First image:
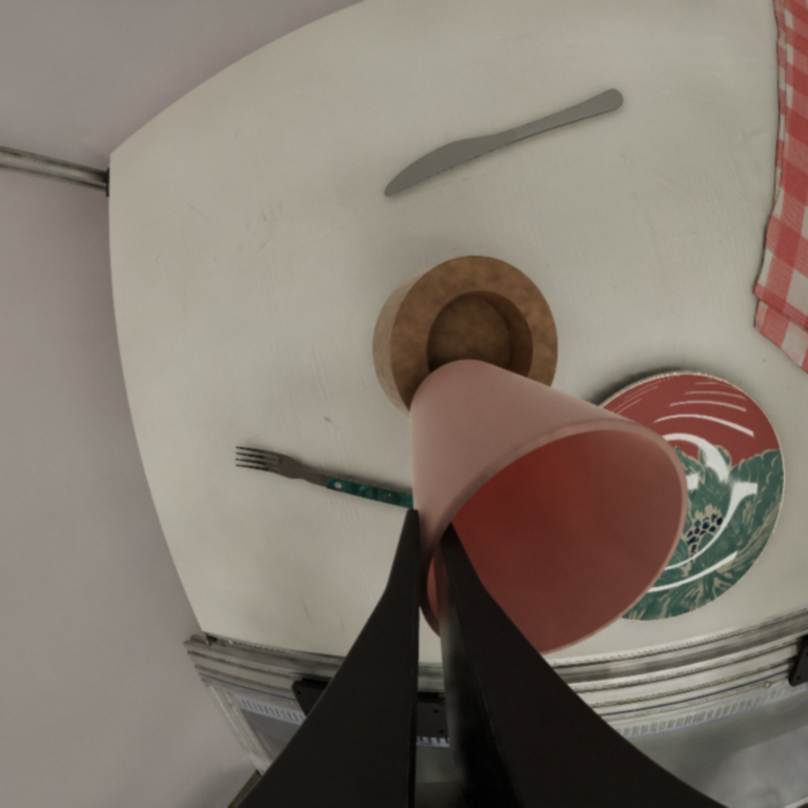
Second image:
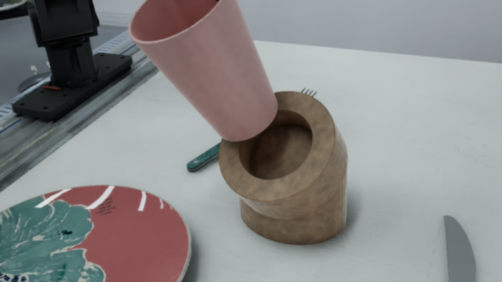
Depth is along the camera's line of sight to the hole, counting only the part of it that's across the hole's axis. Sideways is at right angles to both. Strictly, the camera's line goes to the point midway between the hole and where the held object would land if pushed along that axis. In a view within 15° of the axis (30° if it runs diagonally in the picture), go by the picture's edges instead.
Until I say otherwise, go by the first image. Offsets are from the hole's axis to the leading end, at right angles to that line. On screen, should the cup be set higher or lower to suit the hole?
higher
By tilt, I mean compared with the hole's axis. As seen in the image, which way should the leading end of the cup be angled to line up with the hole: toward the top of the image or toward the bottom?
bottom
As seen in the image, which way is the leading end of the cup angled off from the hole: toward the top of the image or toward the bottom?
top
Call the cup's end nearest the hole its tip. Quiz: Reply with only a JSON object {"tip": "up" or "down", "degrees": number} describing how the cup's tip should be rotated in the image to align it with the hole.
{"tip": "down", "degrees": 11}
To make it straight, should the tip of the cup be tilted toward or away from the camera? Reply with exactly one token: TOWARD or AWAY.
TOWARD
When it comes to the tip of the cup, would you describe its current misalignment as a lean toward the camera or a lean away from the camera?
Away
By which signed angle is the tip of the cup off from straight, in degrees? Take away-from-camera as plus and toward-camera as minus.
+9°
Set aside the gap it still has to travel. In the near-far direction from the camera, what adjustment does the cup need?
Move it farther from the camera.
